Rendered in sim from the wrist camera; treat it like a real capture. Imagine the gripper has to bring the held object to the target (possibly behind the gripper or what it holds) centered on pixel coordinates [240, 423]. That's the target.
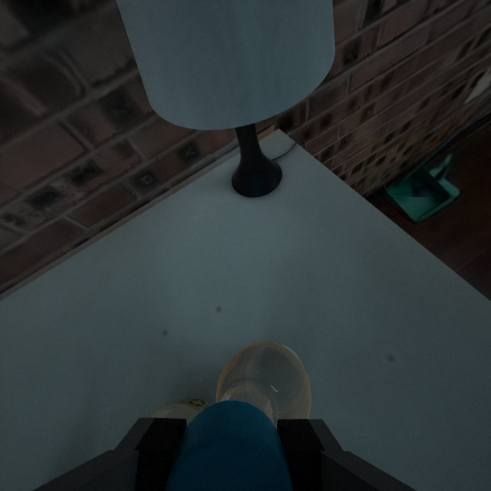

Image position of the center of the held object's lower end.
(230, 453)
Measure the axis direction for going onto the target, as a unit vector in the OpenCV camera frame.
[0.20, 0.42, 0.89]
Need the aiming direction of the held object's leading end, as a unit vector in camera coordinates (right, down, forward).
[-0.04, 0.12, 0.99]
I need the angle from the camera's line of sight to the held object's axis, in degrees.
36.8 degrees
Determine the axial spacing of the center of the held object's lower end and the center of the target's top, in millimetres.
26.4 mm
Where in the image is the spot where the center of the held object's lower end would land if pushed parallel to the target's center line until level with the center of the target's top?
(247, 425)
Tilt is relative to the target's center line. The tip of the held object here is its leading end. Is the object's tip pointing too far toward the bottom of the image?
No
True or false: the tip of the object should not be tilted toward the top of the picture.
True
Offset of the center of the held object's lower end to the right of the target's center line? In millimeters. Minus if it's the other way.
2.9
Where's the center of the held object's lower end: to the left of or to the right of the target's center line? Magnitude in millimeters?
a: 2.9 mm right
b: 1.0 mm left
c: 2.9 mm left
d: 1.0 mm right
a
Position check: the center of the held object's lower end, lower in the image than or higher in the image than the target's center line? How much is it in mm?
Lower, 0.4 mm
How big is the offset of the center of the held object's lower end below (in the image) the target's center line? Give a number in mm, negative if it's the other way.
0.4
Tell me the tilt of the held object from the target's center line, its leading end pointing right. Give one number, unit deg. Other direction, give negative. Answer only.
-13.2
